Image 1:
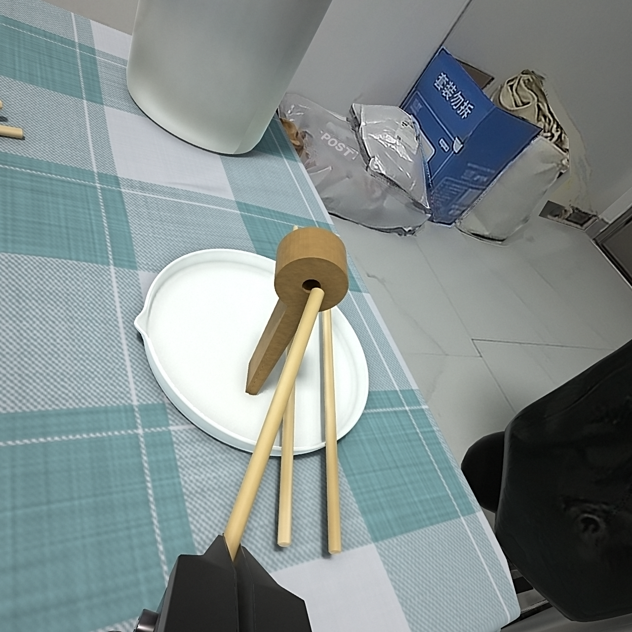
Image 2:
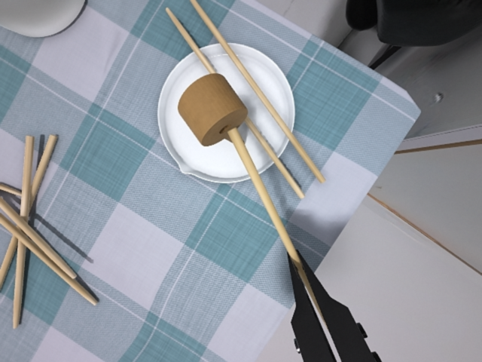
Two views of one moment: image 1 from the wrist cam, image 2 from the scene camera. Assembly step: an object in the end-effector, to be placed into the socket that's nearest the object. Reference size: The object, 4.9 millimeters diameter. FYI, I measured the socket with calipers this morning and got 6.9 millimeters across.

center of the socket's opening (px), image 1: [311, 286]
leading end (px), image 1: [318, 291]
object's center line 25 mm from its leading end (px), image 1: [298, 348]
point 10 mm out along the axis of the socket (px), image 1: [311, 305]
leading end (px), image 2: [231, 129]
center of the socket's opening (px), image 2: [225, 129]
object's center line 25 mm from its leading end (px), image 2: [253, 173]
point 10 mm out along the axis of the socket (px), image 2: [237, 145]
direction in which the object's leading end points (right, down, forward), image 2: [-0.45, -0.83, -0.33]
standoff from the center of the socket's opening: 2.1 mm
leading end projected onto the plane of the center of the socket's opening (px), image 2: [229, 125]
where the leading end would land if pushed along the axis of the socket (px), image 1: [318, 287]
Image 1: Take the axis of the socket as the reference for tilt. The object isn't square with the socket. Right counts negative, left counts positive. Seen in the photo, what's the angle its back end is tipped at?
16°
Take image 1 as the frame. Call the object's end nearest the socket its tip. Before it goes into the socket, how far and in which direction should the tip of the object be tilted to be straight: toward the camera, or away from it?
12° away from the camera
